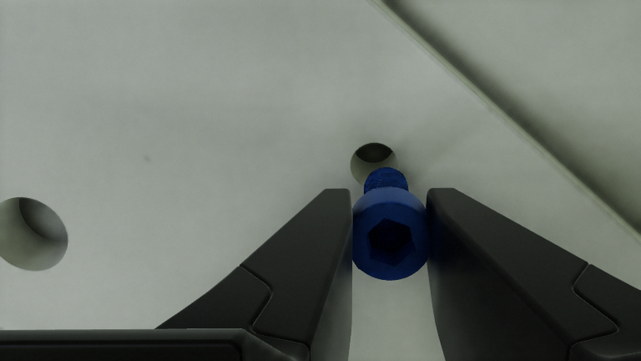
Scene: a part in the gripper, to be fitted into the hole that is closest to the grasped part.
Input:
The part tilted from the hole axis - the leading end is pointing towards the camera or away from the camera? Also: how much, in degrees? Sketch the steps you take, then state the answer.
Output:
Leading end at (385, 187)
20 mm back along its center line: (388, 223)
If it were straight, that would be at (389, 232)
The difference has a component of 9.0 px towards the camera
At about 5.59 px/mm, that's 9.0 / 5.59 = 1.6 mm
Its back end leans asin(1.6 / 20) = 5° that way, so its leading end points away from the camera
Answer: 5 degrees away
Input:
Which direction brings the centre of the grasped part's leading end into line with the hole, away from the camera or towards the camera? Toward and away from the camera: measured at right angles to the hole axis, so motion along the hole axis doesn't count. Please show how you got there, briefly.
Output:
Leading end at (385, 187), hole at (374, 165)
Gap along the axis ≈ 2.8 mm
Pushed straight in, it lands at (385, 181)
Its miss has a component of 16.8 px away from the camera
Scale that way ≈ 4.84 px/mm
Offset = 16.8 / 4.84 = 3.5 mm
Answer: towards
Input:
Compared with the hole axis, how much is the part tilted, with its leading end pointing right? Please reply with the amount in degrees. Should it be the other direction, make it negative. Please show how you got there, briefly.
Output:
Leading end at (385, 187)
20 mm back along its center line: (388, 223)
If it were straight, that would be at (389, 232)
The difference has a component of 0.4 px left
At about 6.18 px/mm, that's 0.4 / 6.18 = 0.1 mm
Its back end leans asin(0.1 / 20) = 0° that way
Answer: 0
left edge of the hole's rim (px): (350, 166)
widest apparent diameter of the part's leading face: 44 px
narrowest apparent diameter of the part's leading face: 41 px
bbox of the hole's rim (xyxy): [351, 143, 397, 187]
